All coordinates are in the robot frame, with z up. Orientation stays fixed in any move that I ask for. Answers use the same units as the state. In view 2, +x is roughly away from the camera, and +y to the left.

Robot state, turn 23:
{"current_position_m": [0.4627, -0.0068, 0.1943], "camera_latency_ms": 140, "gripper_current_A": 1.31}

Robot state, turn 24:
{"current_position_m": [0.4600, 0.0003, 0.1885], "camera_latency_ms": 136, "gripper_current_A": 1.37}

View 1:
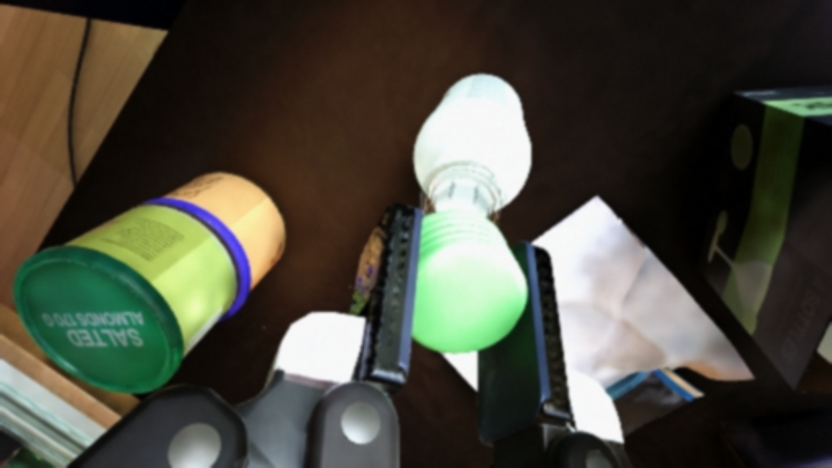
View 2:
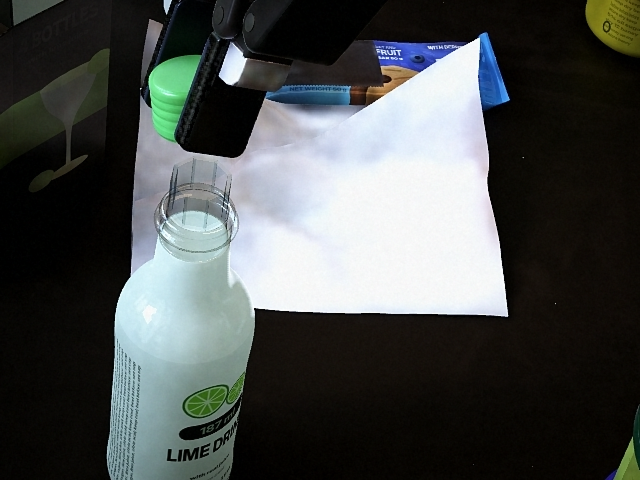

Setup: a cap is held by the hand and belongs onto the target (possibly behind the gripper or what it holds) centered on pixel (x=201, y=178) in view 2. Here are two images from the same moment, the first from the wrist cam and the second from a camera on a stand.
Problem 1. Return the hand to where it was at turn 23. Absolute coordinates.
[0.4627, -0.0068, 0.1943]
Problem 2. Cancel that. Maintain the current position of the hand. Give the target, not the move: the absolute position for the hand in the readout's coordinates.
[0.4600, 0.0003, 0.1885]
